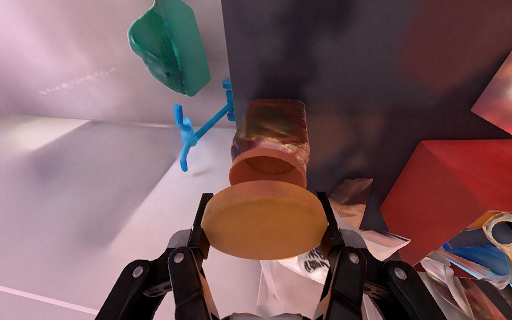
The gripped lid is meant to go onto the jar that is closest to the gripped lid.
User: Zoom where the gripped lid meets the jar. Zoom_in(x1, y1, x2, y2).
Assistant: zoom_in(170, 20, 390, 240)
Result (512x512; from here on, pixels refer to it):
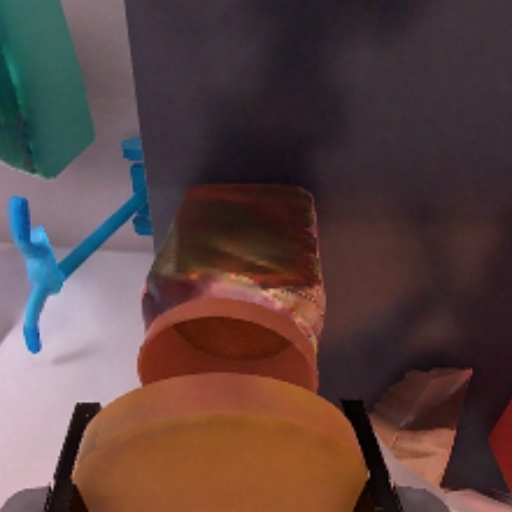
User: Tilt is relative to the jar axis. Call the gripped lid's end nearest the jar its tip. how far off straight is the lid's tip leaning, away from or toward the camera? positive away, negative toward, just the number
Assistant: +2°
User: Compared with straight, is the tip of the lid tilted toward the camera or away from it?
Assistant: The tip is tilted 2° away from the camera.
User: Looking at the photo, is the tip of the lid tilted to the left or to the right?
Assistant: To the left.
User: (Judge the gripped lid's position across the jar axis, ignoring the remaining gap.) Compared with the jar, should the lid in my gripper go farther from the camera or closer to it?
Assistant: It should go farther from the camera.
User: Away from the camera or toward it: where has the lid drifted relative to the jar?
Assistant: Toward it
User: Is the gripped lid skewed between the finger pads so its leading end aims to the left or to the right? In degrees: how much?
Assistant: 0 degrees
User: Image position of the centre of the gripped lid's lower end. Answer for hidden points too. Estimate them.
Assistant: (217, 466)
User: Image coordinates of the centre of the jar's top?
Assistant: (224, 382)
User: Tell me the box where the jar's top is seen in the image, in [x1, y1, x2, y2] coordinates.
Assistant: [136, 313, 317, 434]
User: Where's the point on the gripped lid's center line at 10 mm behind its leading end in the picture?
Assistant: (218, 499)
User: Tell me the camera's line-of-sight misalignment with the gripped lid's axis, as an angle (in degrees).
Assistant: 60 degrees
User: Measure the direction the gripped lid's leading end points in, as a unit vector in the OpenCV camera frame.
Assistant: [0.01, -0.64, 0.77]
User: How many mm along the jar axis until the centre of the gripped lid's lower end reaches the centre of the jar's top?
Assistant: 46.5 mm
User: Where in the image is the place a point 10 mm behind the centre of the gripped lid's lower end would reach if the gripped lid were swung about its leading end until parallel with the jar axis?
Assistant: (213, 499)
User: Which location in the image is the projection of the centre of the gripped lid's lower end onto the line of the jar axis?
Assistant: (207, 492)
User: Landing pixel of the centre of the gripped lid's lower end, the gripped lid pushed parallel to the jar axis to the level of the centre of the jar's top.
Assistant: (233, 352)
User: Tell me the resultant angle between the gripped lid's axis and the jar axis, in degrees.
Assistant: 9 degrees
